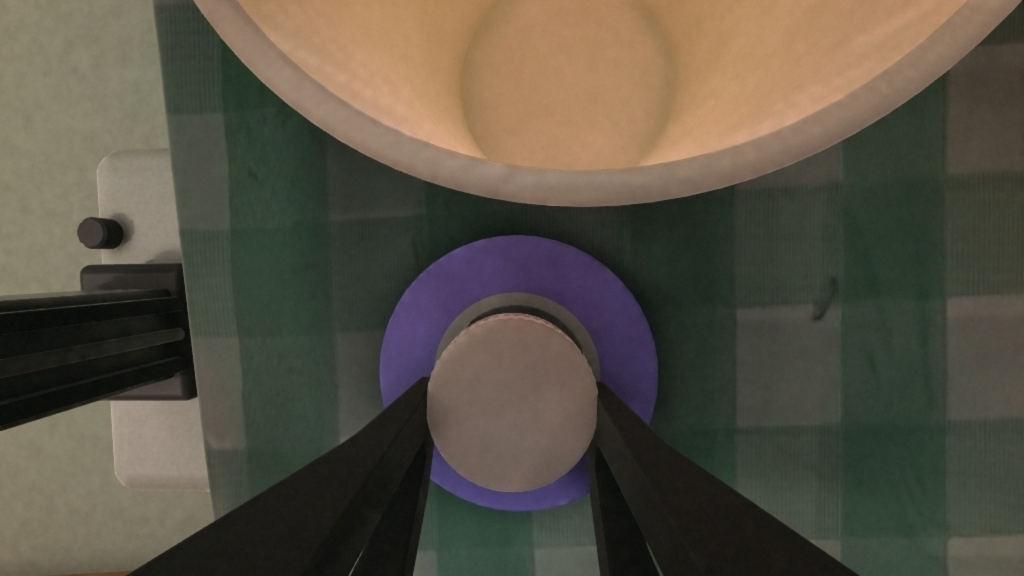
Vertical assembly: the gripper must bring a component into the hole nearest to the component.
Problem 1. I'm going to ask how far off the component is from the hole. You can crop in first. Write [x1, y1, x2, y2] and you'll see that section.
[360, 240, 670, 550]
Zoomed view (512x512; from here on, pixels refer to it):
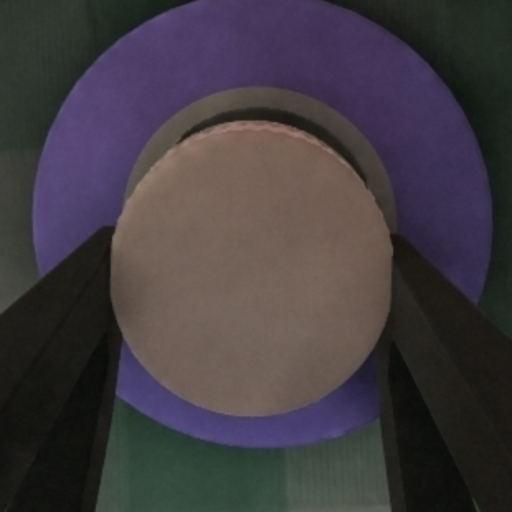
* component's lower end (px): (251, 249)
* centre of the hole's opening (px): (258, 224)
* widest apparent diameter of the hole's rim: 235 px
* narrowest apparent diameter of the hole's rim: 229 px
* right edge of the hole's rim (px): (375, 225)
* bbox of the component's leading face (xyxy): [123, 120, 380, 379]
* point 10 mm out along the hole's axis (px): (254, 239)
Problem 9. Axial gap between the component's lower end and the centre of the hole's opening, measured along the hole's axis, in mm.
Unclear from nearly end-on: about 3 to 17 mm. A look from the side would settle it.
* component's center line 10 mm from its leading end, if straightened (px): (246, 268)
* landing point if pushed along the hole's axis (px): (257, 225)
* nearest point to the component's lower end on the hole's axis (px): (252, 247)
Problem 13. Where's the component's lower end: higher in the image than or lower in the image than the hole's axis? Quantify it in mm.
0 mm
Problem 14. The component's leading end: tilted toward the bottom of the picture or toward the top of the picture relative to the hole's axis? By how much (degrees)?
4 degrees down
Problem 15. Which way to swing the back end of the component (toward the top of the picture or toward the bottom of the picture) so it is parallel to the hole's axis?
down
